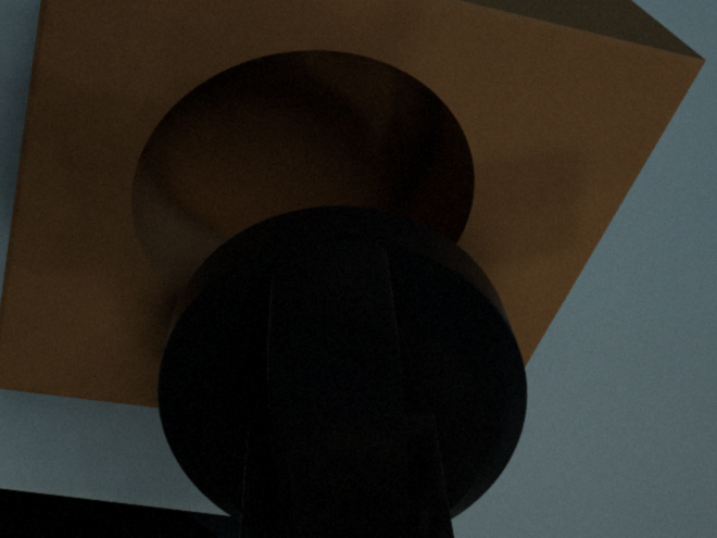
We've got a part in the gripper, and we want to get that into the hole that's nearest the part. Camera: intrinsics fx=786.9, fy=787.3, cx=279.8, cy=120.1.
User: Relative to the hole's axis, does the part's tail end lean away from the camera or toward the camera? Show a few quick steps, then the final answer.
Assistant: If it were straight, the part would be seen about 48° from end-on
It's seen about 36° from end-on
Its tail end leans 48 - 36 = 12° toward the camera, so its leading end points away from the camera
Answer: toward

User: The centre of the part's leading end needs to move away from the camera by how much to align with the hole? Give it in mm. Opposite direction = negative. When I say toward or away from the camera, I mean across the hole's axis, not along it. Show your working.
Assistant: Leading end at (338, 359), hole at (305, 205)
Gap along the axis ≈ 18.2 mm
Pushed straight in, it lands at (327, 301)
Its miss has a component of 98.1 px away from the camera
Scale that way ≈ 3.33 px/mm
Offset = 98.1 / 3.33 = 29.5 mm
Answer: -29.5

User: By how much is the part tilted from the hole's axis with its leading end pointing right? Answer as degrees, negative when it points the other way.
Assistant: +5
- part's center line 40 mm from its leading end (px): (344, 502)
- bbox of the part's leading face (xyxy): [169, 204, 511, 493]
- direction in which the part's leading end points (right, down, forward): [0.04, -0.33, 0.94]
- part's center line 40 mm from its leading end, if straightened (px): (369, 531)
